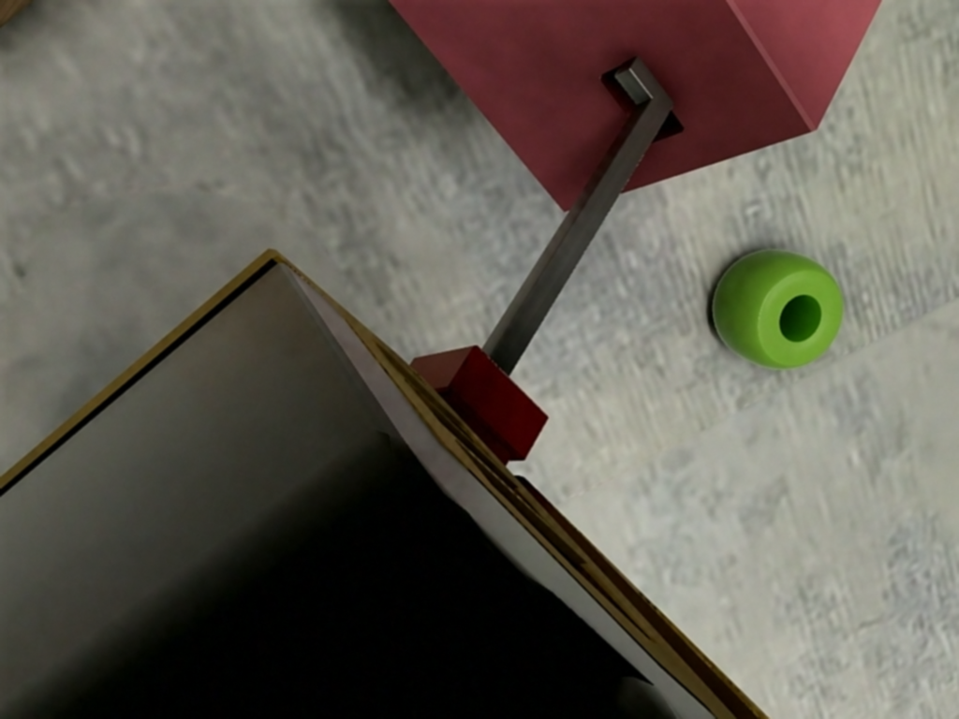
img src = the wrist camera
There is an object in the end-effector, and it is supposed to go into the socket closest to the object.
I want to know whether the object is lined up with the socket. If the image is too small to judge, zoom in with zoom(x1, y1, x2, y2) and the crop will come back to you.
zoom(490, 0, 860, 370)
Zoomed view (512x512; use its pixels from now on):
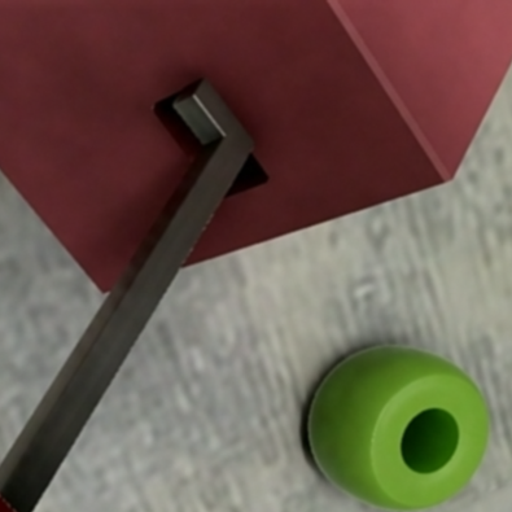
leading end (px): [220, 115]
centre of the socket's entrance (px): [210, 143]
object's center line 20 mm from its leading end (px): [131, 255]
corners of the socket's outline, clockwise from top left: [149, 105], [200, 81], [271, 180], [219, 200]
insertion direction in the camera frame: [0.48, -0.75, 0.46]
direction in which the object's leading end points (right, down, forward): [0.48, -0.75, 0.45]

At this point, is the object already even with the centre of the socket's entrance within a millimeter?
yes
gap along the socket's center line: 0 mm
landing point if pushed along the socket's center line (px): [222, 112]
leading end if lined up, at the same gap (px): [208, 146]
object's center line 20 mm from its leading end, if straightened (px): [129, 253]

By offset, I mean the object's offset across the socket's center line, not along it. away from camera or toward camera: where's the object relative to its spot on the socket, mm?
toward camera, 4 mm

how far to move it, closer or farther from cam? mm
farther, 4 mm

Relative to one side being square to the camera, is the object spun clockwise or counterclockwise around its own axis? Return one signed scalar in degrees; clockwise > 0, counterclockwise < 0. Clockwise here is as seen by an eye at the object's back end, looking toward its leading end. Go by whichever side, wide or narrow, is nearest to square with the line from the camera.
26
